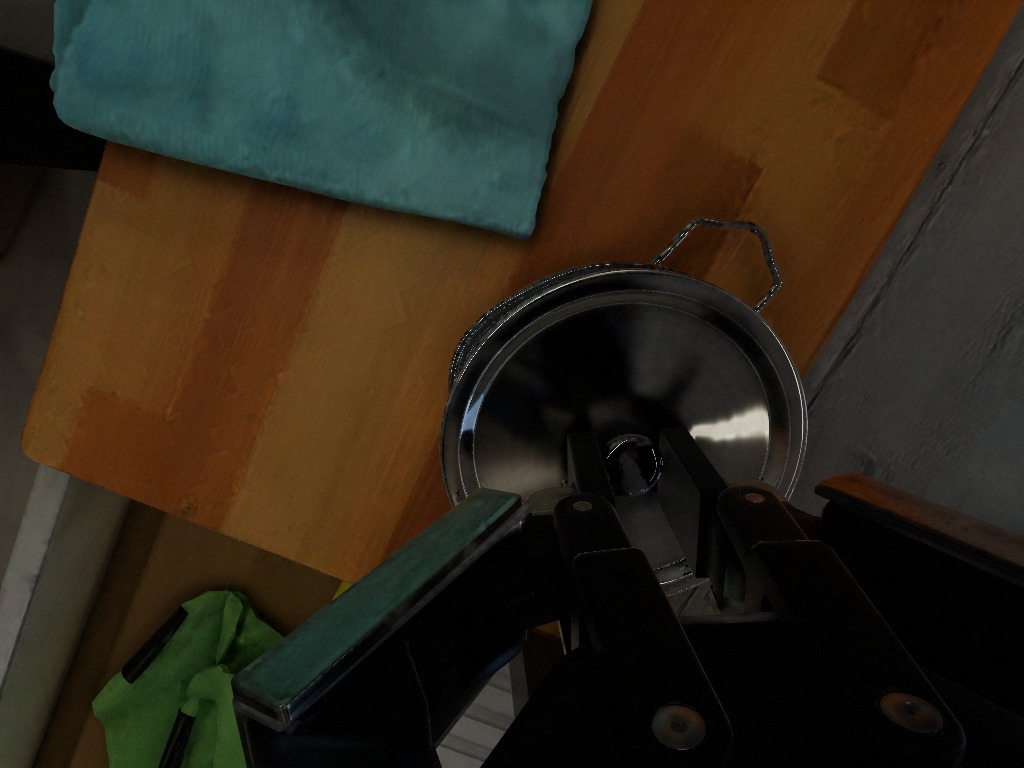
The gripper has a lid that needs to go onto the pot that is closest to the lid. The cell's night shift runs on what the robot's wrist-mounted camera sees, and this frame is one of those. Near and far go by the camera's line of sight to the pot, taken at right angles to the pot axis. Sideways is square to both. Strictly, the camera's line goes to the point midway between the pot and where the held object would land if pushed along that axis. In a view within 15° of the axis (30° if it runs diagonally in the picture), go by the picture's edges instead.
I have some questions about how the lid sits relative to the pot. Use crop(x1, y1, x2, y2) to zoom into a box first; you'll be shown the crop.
crop(280, 130, 850, 700)
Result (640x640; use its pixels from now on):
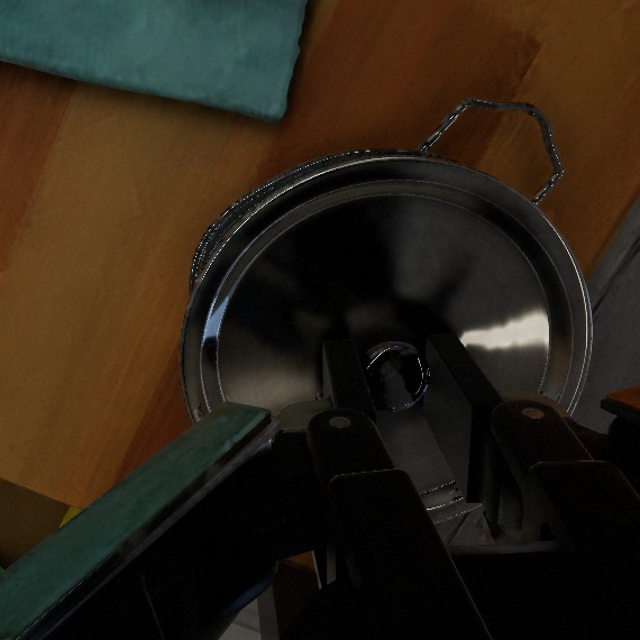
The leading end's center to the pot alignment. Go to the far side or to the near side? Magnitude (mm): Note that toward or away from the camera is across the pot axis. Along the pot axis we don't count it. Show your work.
Leading end at (383, 357), pot at (369, 322)
Gap along the axis ≈ 26.9 mm
Pushed straight on, it lands at (365, 321)
Its miss has a component of 2.1 px to the near side
Scale that way ≈ 3.36 px/mm
Offset = 2.1 / 3.36 = 0.6 mm
So: 0.6 mm to the far side
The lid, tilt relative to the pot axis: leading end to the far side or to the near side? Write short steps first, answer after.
Leading end at (383, 357)
10 mm back along its center line: (391, 375)
If it were straight, that would be at (391, 373)
The difference has a component of 2.6 px to the far side
At about 3.99 px/mm, that's 2.6 / 3.99 = 0.7 mm
Its tail end leans asin(0.7 / 10) = 4° that way, so its leading end points to the near side
So: Near side
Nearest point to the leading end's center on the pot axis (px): (388, 357)
